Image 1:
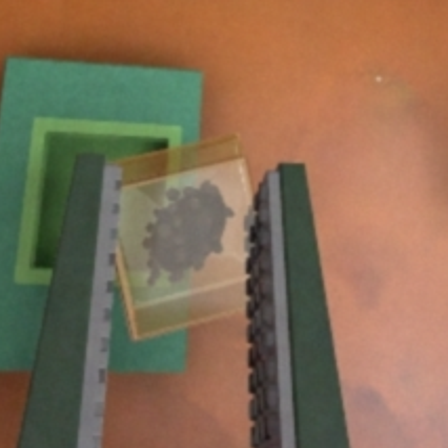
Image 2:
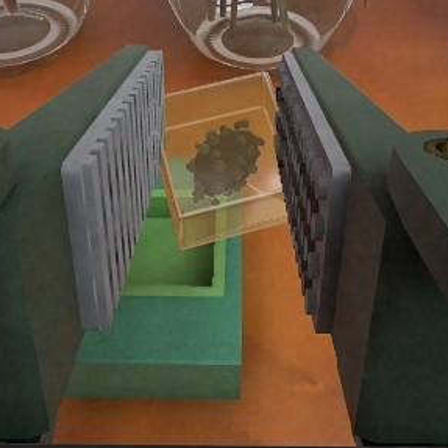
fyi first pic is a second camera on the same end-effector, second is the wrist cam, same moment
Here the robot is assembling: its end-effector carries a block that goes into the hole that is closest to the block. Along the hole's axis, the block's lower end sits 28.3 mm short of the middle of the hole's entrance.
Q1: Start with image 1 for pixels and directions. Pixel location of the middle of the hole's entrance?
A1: (101, 201)

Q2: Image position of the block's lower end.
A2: (184, 220)

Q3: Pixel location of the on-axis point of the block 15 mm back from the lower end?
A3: (189, 247)

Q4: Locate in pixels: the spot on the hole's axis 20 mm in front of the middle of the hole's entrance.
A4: (98, 197)

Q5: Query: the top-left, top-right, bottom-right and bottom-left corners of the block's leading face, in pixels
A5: (97, 164), (239, 131), (268, 273), (130, 309)

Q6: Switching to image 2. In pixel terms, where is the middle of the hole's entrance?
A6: (160, 237)

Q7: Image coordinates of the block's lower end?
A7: (225, 174)

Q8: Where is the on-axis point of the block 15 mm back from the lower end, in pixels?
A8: (224, 141)

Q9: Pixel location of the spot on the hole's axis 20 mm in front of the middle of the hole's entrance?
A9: (153, 186)

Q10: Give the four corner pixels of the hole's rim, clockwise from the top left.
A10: (116, 196), (216, 197), (212, 286), (96, 284)

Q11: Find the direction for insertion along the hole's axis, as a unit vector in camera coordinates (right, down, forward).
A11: [-0.01, 0.68, 0.74]

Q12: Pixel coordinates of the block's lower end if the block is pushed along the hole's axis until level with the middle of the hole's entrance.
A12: (225, 250)

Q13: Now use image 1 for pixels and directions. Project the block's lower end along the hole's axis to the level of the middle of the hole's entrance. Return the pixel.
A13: (175, 222)

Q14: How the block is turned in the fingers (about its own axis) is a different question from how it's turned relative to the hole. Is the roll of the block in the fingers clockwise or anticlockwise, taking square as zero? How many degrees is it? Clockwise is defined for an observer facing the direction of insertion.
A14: Anticlockwise, 16°

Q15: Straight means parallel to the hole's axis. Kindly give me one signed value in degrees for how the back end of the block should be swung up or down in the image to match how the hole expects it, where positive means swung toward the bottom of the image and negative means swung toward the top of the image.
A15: -20°

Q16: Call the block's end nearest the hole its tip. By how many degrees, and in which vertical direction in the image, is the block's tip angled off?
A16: 20° up

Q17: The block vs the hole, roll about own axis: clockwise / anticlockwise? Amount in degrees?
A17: Anticlockwise, 17°

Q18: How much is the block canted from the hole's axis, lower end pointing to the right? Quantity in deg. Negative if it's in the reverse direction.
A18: 0

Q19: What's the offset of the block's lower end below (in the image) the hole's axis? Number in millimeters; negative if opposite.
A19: 5.0
